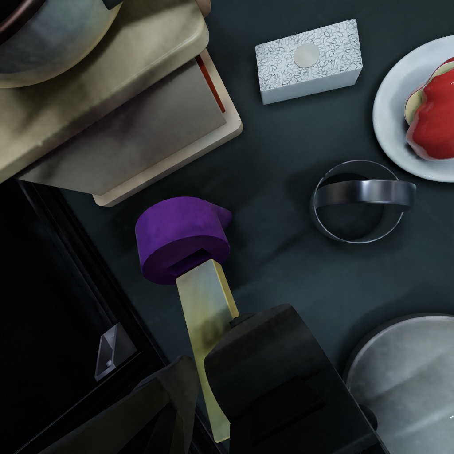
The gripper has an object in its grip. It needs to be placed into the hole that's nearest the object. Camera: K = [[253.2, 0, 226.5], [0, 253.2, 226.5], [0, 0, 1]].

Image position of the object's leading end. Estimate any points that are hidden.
[198, 270]

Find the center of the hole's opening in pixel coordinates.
[188, 262]

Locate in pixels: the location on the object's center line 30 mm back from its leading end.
[213, 320]

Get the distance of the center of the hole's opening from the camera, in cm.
15.0 cm

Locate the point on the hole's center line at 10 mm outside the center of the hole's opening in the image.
[192, 277]

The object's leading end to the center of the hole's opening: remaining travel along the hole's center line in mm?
5 mm

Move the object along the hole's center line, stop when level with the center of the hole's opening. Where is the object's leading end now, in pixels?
[195, 263]

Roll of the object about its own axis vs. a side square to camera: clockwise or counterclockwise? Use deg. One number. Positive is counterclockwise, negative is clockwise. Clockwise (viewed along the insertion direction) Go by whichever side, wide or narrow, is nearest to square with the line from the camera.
24

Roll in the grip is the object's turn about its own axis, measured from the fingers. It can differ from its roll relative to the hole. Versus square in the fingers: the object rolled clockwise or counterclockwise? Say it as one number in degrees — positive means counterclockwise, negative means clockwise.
5

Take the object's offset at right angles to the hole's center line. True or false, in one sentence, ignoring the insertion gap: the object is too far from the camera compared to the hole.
True, it is too far from the camera.

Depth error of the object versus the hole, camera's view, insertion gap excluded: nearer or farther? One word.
farther

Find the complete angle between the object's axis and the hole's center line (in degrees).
0°
